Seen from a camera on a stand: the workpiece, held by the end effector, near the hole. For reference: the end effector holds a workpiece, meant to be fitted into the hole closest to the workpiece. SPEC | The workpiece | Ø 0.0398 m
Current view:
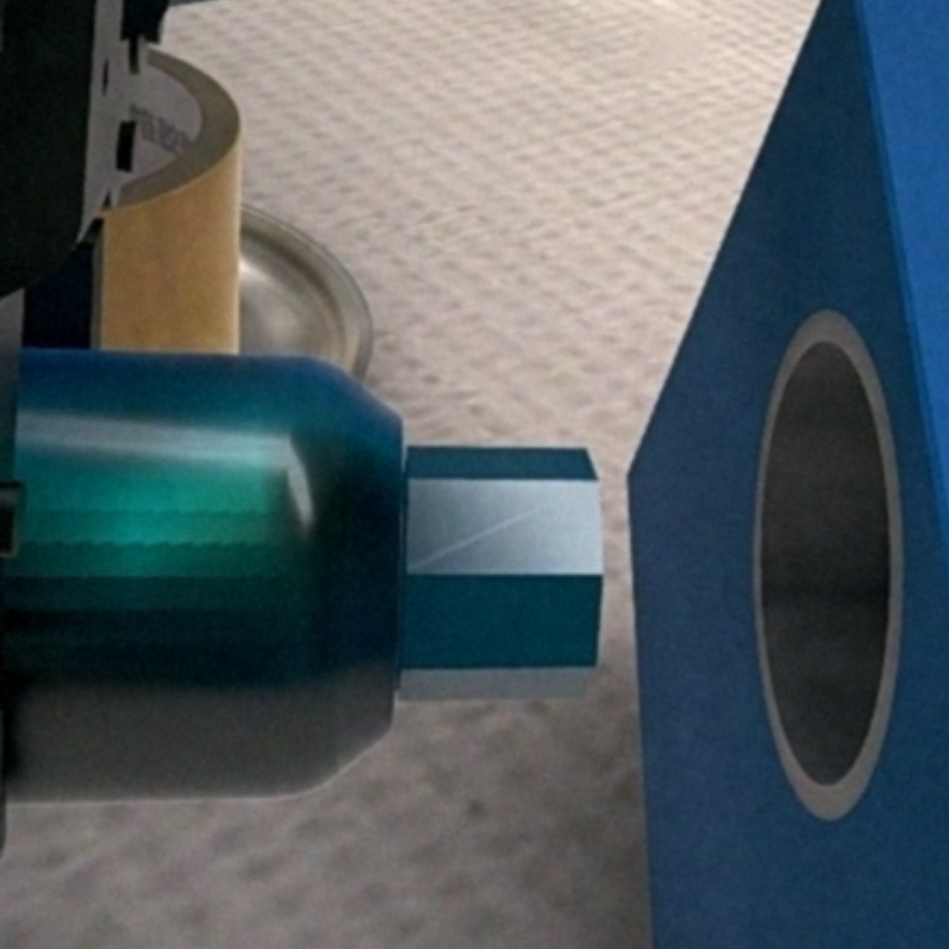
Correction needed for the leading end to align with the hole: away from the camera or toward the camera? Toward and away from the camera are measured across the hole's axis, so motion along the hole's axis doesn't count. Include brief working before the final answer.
Leading end at (585, 571), hole at (816, 558)
Gap along the axis ≈ 23.7 mm
Pushed straight in, it lands at (822, 573)
Its miss has a component of 5.5 px toward the camera
Scale that way ≈ 2.97 px/mm
Offset = 5.5 / 2.97 = 1.9 mm
Answer: Away

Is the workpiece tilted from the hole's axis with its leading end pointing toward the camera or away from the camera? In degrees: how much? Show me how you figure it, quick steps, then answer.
If it were straight, the workpiece would be seen about 81° from end-on
It's seen about 82° from end-on
Its back end leans 82 - 81 = 1° away from the camera, so its leading end points toward the camera
Answer: Toward, 1°
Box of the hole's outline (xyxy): [760, 340, 890, 786]
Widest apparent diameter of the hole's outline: 445 px
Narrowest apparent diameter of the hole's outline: 129 px
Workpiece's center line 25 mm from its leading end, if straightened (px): (316, 569)
